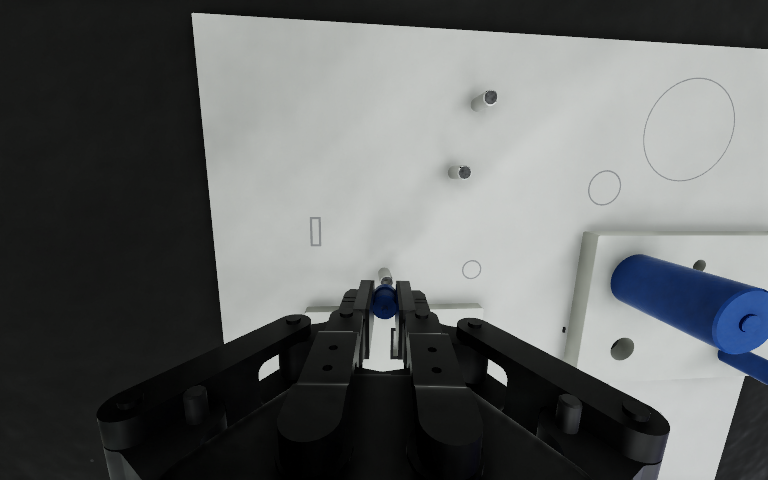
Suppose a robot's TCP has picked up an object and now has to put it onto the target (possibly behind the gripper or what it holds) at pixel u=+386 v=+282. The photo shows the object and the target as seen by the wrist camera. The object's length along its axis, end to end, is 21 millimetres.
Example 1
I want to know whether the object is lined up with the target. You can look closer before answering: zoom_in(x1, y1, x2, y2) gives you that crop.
zoom_in(340, 260, 440, 360)
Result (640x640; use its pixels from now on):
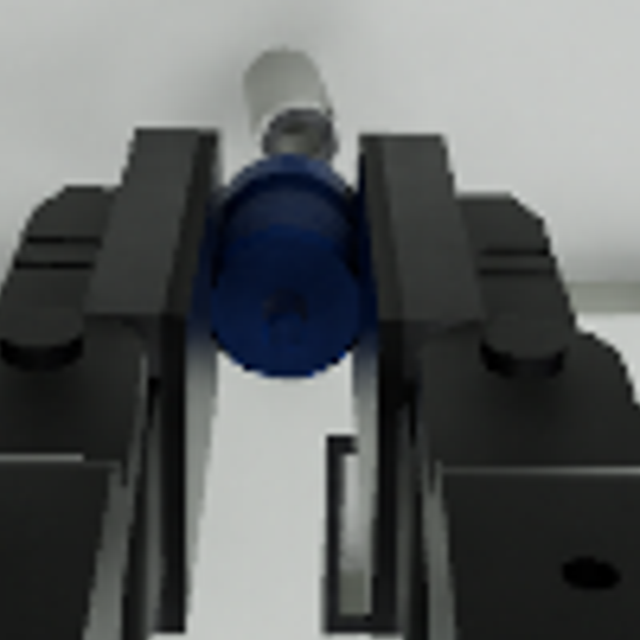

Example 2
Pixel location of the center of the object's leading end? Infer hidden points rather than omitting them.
(288, 223)

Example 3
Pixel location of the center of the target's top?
(299, 143)

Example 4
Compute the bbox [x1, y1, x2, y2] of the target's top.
[255, 101, 343, 185]

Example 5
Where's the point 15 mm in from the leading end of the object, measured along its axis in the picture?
(286, 301)

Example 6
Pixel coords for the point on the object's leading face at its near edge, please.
(269, 154)

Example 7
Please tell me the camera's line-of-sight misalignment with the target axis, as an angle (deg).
21

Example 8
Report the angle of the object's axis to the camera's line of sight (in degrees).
22

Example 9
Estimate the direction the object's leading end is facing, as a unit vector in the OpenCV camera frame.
[0.01, -0.22, 0.98]

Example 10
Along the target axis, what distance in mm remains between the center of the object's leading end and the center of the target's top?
18.4 mm

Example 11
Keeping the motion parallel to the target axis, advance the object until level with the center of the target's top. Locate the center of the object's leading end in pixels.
(268, 146)

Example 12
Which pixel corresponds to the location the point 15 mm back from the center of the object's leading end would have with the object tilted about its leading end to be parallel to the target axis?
(307, 300)

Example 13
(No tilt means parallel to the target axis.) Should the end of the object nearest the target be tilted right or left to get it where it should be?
left

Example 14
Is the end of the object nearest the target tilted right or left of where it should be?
right

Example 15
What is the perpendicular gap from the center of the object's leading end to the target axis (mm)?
2.8
